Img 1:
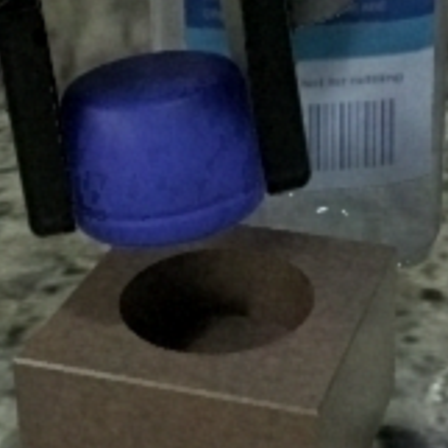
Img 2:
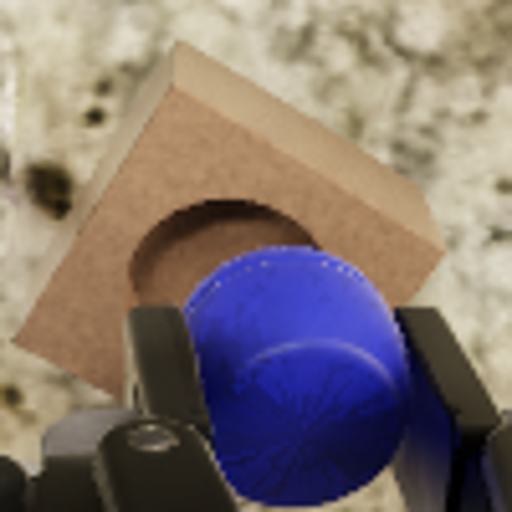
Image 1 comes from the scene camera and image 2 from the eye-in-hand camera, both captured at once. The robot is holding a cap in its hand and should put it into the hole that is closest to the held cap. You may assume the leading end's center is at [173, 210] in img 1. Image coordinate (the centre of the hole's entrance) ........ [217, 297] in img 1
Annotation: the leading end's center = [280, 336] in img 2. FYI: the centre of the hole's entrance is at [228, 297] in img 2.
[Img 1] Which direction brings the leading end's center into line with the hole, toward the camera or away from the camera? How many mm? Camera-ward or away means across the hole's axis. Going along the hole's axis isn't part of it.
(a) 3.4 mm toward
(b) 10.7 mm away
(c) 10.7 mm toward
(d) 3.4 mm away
d
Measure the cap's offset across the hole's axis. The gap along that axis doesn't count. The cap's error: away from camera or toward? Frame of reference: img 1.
Toward the camera.
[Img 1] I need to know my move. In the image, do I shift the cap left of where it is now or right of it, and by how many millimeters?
Right of it, 6.6 mm
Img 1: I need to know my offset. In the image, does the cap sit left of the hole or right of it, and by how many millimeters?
Left of it, 6.6 mm
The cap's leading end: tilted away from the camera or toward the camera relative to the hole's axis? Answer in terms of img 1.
toward
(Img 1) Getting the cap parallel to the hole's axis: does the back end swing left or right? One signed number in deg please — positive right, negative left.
5.6
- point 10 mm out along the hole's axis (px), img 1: [215, 244]
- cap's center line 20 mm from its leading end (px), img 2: [300, 416]
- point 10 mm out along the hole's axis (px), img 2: [228, 325]
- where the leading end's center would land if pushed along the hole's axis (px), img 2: [274, 284]
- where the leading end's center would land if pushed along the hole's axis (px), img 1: [177, 311]
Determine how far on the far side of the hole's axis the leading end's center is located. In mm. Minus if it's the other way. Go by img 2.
-1.8
